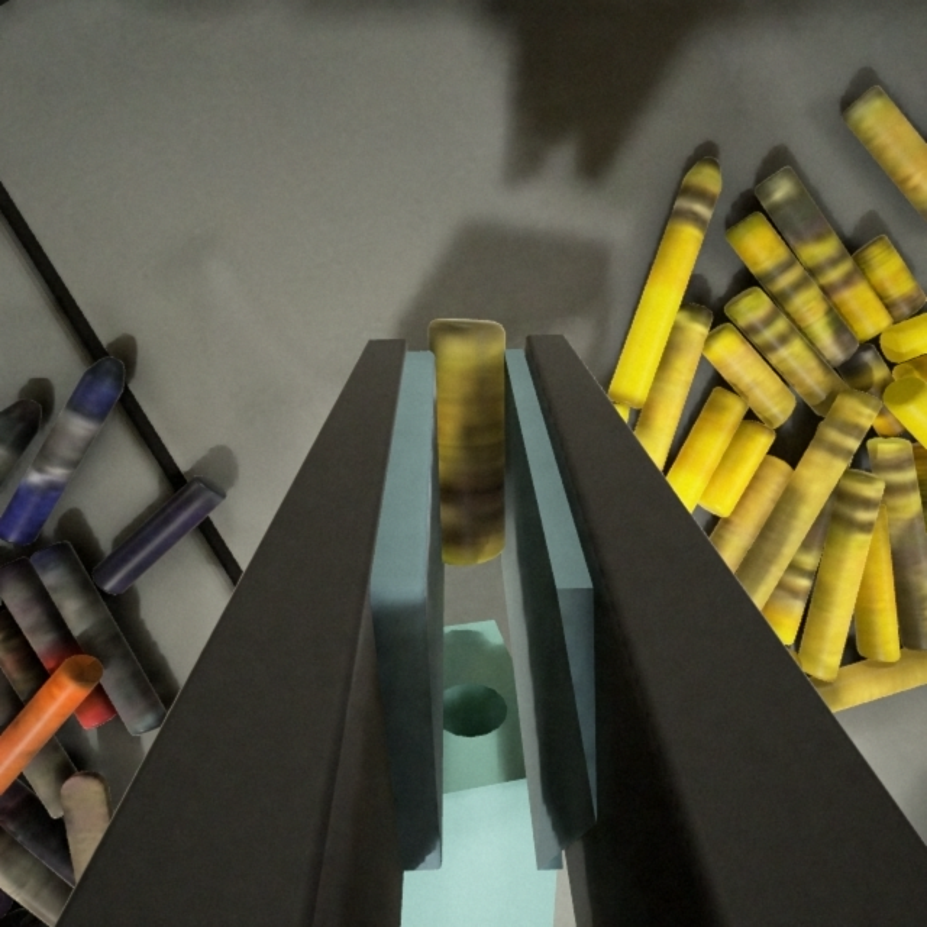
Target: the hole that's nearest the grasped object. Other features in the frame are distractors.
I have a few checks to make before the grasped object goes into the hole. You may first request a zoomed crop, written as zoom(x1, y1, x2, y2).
zoom(250, 260, 800, 810)
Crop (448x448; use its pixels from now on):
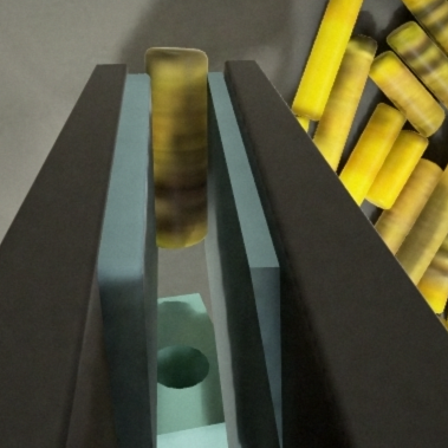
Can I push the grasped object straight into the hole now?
Not yet. Swing the grasped object's back end 6° towards the camera, pivoting on its leading end. Then push it straight in.
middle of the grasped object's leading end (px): [179, 243]
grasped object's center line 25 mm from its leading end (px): [177, 66]
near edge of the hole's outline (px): [179, 389]
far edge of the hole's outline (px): [179, 344]
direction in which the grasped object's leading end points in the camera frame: [0.02, 0.96, 0.27]
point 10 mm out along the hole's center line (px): [179, 314]
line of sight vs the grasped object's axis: 66°
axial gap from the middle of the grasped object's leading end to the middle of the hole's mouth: 22.6 mm
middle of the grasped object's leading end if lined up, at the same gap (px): [178, 242]
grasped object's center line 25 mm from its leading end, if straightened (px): [179, 69]
